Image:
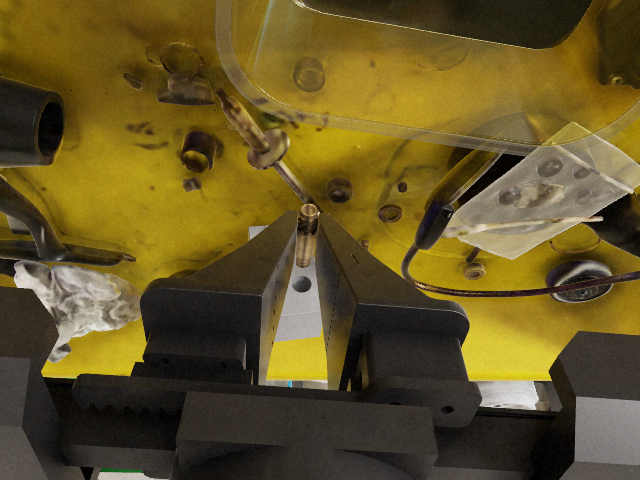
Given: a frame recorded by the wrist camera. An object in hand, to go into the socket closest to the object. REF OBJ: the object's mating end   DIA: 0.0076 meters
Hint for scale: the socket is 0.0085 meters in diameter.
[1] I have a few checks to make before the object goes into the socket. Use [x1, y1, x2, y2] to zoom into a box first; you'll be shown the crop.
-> [240, 210, 360, 330]
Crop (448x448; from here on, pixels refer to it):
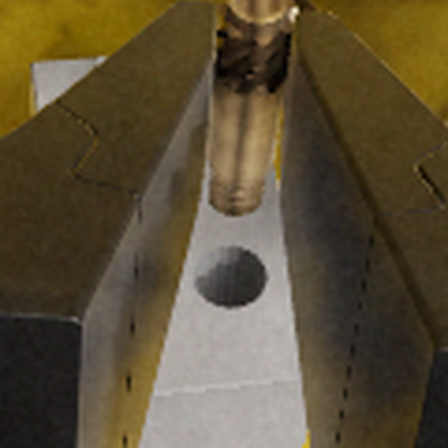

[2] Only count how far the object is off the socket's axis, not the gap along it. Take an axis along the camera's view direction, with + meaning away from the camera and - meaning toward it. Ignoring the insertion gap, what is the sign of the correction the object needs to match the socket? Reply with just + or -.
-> -

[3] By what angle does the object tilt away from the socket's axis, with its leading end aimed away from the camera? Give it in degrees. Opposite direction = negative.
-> +1

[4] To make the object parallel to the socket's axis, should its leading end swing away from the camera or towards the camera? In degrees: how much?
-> Towards, 1°
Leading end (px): (234, 191)
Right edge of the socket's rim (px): (267, 280)
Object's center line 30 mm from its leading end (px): (256, 18)
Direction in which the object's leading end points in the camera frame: [-0.10, 0.60, 0.80]
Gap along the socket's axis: 12.4 mm
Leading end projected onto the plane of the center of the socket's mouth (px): (228, 252)
